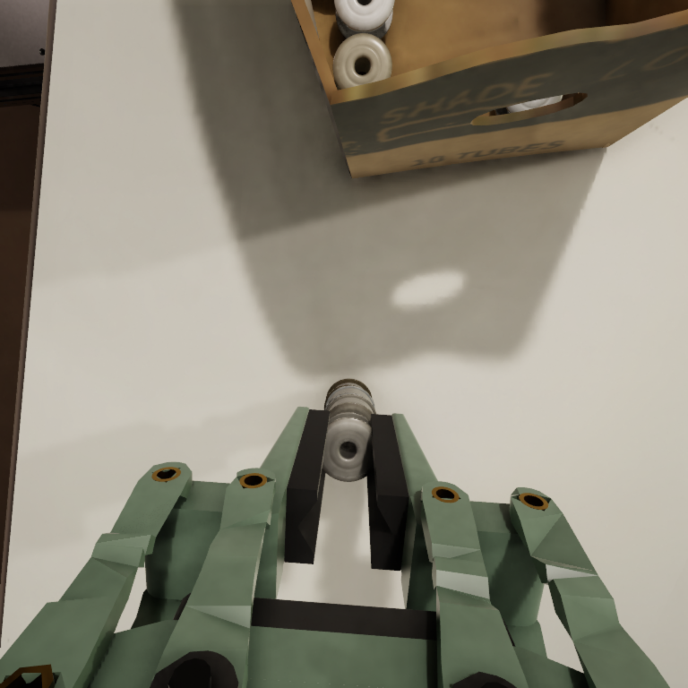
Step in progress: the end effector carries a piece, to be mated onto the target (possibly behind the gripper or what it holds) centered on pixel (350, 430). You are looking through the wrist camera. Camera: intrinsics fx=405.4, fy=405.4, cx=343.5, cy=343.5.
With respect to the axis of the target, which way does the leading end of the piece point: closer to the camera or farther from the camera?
Farther
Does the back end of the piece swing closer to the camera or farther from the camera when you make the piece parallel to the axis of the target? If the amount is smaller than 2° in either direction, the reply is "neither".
Farther
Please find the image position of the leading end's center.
(348, 441)
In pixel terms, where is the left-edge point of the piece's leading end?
(318, 439)
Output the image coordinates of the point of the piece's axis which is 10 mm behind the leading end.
(348, 448)
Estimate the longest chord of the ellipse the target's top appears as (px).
57
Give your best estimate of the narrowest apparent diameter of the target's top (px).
53
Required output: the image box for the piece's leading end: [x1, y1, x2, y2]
[318, 411, 378, 470]
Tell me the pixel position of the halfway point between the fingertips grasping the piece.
(348, 441)
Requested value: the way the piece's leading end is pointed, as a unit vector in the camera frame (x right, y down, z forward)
[0.01, -0.02, 1.00]
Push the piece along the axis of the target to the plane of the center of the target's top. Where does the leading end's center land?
(348, 431)
